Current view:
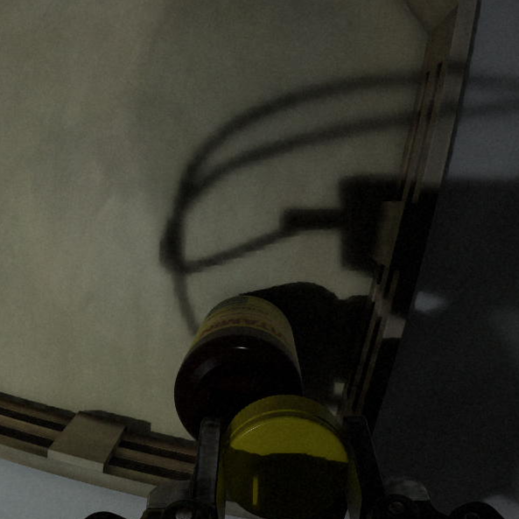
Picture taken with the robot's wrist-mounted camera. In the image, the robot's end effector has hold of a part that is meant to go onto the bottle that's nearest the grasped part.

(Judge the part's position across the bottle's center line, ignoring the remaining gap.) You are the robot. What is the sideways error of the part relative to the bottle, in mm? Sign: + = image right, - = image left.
+16.5 mm

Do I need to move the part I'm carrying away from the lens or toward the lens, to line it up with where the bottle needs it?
I need to move it toward the lens.

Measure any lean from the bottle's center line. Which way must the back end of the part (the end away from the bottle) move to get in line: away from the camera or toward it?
Toward it

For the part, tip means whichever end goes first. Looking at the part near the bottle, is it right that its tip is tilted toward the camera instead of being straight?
Yes
